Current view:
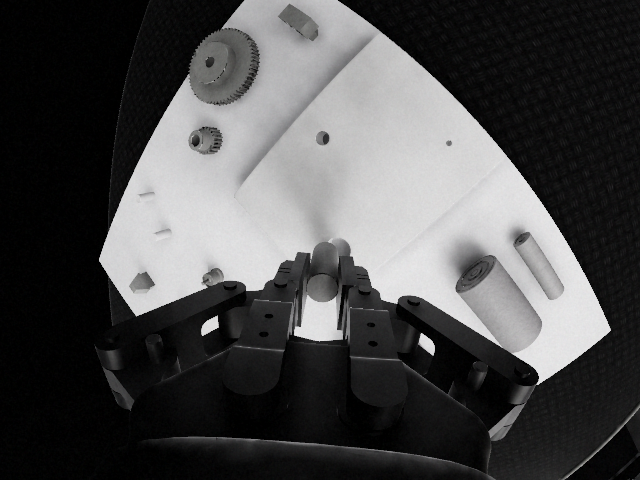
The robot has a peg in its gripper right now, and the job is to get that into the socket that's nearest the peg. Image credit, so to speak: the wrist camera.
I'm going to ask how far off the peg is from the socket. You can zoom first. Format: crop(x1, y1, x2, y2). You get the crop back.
crop(250, 200, 370, 320)
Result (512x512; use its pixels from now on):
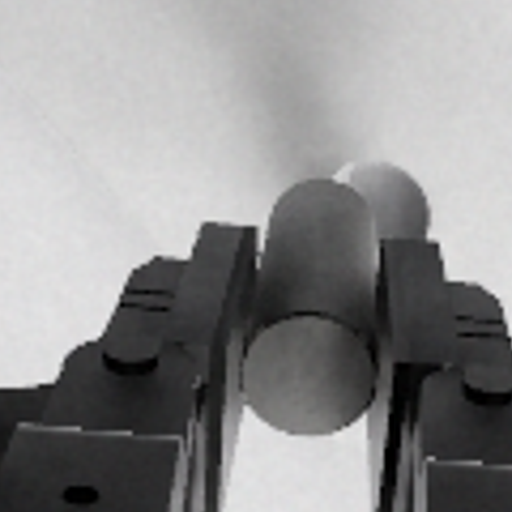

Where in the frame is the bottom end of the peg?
x=321, y=228

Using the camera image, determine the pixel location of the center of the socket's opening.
x=375, y=214

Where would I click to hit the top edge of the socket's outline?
x=376, y=160

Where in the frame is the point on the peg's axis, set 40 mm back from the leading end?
x=311, y=343

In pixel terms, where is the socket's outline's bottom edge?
x=374, y=266

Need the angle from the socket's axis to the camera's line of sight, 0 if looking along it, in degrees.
23°

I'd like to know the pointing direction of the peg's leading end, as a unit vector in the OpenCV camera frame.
[0.05, -0.29, 0.96]

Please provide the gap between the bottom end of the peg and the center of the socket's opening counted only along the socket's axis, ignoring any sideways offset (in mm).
11 mm

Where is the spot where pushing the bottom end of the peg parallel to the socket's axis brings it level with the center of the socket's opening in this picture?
x=343, y=207

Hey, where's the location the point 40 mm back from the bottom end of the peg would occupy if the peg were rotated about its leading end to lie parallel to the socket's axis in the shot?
x=215, y=327

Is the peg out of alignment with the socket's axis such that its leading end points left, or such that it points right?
left

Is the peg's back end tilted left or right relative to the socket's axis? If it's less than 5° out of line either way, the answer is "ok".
right

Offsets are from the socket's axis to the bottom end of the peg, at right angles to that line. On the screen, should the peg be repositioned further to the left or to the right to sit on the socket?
It should be repositioned further to the right.

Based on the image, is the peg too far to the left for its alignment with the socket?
Yes

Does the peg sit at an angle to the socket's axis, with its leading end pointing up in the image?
yes

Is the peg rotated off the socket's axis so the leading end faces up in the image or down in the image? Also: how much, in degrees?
up, 2°
